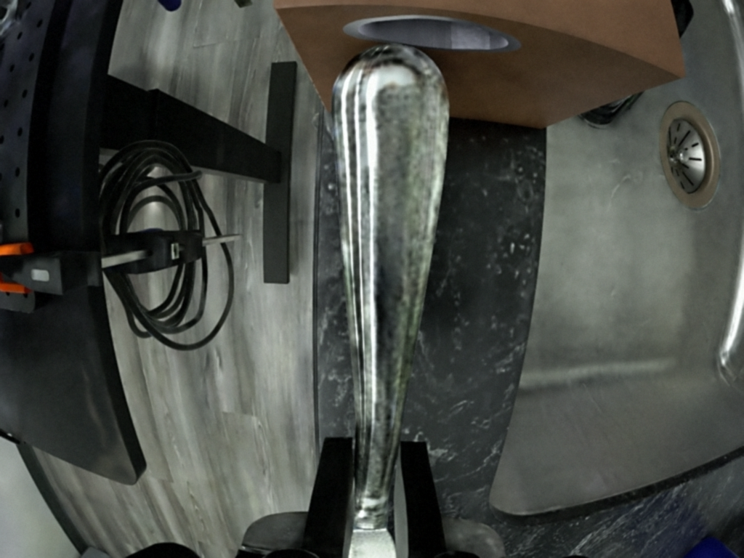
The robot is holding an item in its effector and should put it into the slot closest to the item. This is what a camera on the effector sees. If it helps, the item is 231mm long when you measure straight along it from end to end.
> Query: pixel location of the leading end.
(394, 45)
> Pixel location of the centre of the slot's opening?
(435, 34)
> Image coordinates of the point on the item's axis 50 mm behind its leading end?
(384, 296)
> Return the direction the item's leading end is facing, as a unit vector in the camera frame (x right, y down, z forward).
[0.04, -0.96, -0.27]
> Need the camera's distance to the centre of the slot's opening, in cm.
7.0 cm
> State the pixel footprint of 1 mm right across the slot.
5.5
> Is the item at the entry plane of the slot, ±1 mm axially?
Yes
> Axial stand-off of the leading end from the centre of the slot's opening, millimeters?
1 mm
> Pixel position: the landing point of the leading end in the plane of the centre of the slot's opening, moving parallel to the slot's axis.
(394, 42)
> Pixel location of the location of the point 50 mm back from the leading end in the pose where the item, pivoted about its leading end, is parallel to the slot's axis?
(387, 301)
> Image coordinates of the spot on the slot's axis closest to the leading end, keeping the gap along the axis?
(435, 37)
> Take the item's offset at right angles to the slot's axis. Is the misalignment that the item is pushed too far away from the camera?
Yes
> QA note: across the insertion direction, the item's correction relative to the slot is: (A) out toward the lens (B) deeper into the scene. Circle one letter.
A
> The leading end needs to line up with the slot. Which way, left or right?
Right
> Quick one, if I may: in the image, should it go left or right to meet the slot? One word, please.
right
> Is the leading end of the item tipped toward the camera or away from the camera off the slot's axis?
Toward
